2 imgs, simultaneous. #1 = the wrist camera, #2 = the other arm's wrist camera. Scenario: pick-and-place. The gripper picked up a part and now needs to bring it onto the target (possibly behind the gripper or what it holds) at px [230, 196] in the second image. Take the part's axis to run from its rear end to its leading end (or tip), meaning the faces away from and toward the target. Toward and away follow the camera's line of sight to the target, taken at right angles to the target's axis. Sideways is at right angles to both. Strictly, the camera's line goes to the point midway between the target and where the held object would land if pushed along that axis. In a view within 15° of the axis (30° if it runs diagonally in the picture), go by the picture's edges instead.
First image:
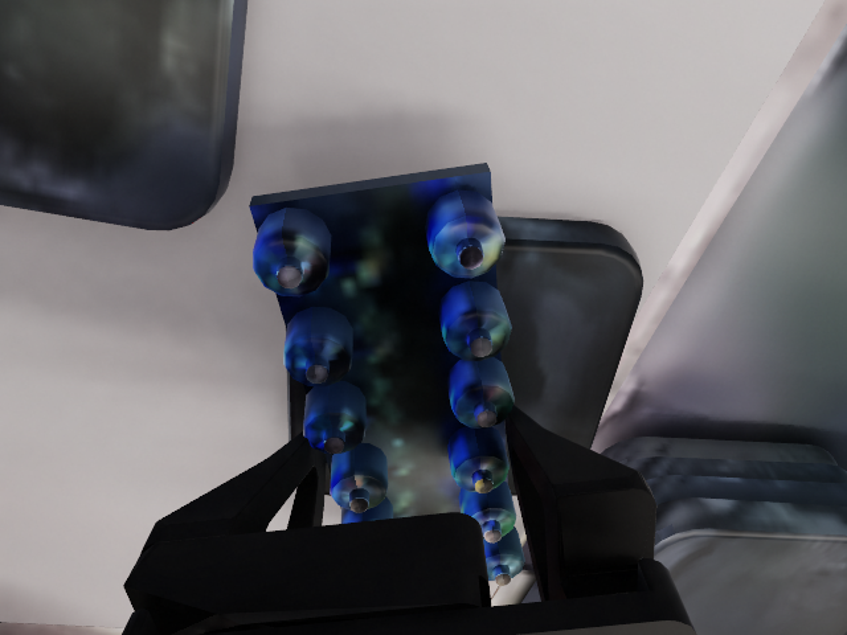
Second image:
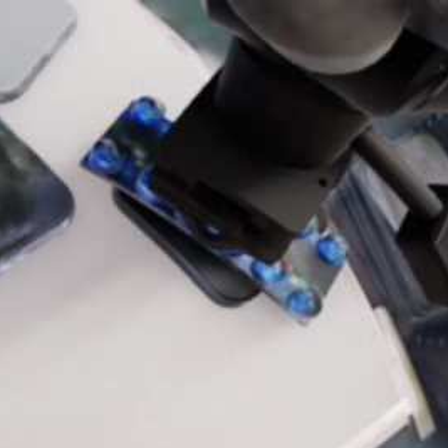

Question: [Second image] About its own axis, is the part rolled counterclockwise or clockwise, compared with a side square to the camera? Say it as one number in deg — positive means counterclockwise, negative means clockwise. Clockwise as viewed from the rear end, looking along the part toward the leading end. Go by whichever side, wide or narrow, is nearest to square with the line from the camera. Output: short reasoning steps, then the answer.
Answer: Across its leading end, its midline runs from (106, 133) to (323, 293)
Square to the camera, that would run from (120, 119) to (312, 308)
So it's rolled about 10° counterclockwise
Answer: 10

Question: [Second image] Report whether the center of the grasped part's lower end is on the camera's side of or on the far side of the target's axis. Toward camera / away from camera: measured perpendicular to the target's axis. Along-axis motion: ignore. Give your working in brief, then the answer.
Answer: The second image: leading end at (222, 208), target at (230, 196)
The first image: leading end at (410, 409), target at (456, 386)
Let g be the gap along the axis, d the offset away from the second image's camera, and s the offset to the right in the second image
s ≈ 1.4 mm
In the second image it looks -9.1 mm out along the axis: 0.56 g + 0.83 d = -9.1
In the first image it looks -17.0 mm across the axis (right is positive): 0.98 d - 0.18 s = -17.0
Solving: g = 9.1 mm, d = -17.1 mm
Answer: Camera's side

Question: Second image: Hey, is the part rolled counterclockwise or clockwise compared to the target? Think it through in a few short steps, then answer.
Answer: Across its leading end, its midline runs from (106, 133) to (323, 293)
Matched to the target, that would run from (124, 117) to (309, 310)
So it's rolled about 12° counterclockwise
Answer: Counterclockwise
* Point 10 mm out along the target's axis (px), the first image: (460, 405)
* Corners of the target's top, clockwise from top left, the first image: (284, 228), (660, 246), (577, 497), (291, 499)
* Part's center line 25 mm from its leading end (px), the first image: (415, 466)
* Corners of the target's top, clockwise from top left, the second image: (103, 182), (218, 101), (337, 221), (237, 314)
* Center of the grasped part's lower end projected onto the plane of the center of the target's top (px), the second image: (218, 213)
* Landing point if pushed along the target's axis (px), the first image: (408, 392)

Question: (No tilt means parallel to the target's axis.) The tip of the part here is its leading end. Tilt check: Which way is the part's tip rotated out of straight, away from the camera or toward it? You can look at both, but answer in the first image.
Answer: The tip is rotated 2° toward the camera.
